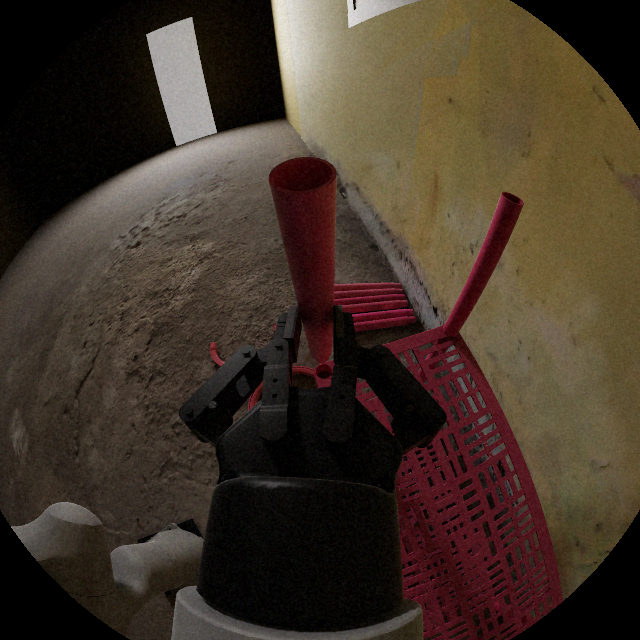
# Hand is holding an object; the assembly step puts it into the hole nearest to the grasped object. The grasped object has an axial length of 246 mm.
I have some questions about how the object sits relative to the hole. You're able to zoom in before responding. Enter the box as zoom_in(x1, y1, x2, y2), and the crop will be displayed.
zoom_in(270, 310, 370, 410)
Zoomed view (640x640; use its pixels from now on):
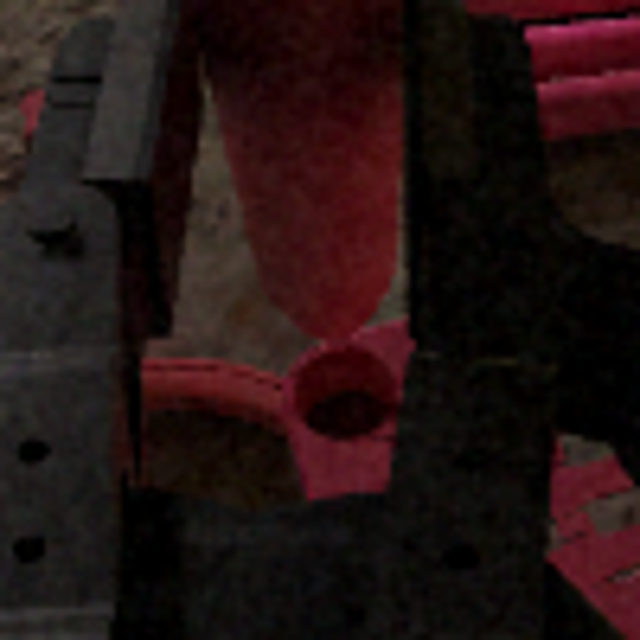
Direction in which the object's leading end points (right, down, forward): [0.03, 0.39, 0.92]
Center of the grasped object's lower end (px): (329, 294)
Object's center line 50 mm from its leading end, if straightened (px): (309, 150)

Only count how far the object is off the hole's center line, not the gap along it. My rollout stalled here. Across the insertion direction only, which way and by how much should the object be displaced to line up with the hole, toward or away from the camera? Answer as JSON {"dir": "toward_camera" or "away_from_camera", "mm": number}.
{"dir": "toward_camera", "mm": 5}

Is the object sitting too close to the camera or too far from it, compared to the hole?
Too far

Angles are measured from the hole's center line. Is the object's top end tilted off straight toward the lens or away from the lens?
Toward the lens, 13.1 degrees.

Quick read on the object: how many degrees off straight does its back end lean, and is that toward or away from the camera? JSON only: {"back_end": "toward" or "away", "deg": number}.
{"back_end": "toward", "deg": 13.1}

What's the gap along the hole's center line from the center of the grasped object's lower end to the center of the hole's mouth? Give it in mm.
Can't tell exactly at this size: probably 27 to 62 mm. A closer look would settle it.
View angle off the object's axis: 15.2°
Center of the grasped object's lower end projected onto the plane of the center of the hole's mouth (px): (340, 371)
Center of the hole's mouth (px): (344, 393)
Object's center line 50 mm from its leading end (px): (321, 213)
